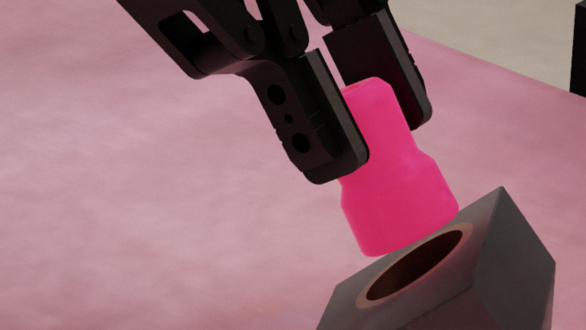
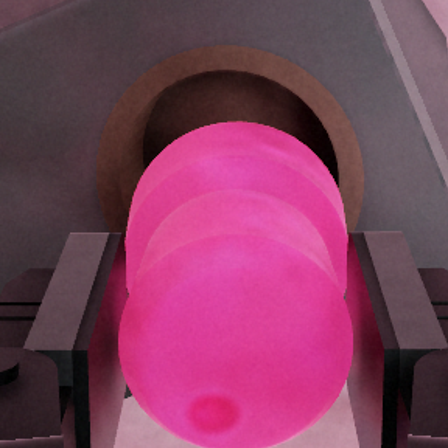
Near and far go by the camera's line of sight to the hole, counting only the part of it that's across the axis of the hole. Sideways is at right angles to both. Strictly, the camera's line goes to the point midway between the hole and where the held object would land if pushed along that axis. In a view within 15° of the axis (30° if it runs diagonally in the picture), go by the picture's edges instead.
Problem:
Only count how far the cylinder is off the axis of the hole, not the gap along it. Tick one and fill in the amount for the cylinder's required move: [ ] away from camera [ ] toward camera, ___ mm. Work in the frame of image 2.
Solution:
Toward camera, 3 mm
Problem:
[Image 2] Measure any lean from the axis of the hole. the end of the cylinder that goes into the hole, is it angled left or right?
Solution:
left
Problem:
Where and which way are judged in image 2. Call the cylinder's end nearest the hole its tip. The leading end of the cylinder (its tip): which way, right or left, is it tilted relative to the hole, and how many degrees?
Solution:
Left, 9°
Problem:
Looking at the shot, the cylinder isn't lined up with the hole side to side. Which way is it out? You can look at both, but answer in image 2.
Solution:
Right
